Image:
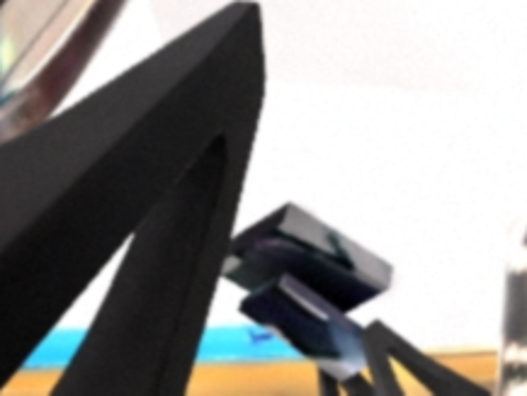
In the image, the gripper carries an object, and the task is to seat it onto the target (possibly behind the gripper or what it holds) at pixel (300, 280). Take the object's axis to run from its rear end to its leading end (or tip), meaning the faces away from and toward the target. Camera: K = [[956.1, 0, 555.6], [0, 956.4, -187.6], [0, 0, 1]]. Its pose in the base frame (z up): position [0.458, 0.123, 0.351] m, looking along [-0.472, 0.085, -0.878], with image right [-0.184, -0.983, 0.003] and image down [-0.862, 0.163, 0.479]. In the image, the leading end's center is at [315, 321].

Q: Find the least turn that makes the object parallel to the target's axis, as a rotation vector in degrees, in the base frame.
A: [3, -5, 0]
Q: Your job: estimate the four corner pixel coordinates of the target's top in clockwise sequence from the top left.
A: [209, 270], [279, 220], [389, 289], [318, 334]
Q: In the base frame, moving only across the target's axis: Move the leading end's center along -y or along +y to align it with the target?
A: +y
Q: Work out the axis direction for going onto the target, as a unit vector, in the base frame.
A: [0.00, 0.00, -1.00]
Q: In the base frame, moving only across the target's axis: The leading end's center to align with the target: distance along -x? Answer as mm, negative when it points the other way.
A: -12
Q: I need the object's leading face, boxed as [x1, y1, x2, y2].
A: [242, 268, 387, 370]
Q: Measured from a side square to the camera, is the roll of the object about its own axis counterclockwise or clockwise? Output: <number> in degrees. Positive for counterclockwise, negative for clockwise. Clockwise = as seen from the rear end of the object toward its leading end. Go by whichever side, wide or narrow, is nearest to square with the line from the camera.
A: -28
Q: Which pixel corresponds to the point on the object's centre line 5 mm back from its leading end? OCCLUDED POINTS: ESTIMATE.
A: [312, 329]
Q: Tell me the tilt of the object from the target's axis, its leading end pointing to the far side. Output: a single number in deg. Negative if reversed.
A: +3
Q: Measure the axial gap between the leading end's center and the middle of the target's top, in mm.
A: 17
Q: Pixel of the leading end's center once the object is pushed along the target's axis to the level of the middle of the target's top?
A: [322, 292]
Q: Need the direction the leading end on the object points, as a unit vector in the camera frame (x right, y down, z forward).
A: [0.06, -0.41, 0.91]
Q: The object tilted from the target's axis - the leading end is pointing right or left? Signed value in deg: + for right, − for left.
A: +5
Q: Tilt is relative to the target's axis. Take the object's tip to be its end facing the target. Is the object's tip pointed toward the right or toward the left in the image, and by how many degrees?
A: Toward the right, 5°
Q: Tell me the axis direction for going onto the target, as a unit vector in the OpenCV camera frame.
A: [0.00, -0.48, 0.88]
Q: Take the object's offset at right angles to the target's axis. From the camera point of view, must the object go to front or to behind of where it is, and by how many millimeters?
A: To front, 7 mm
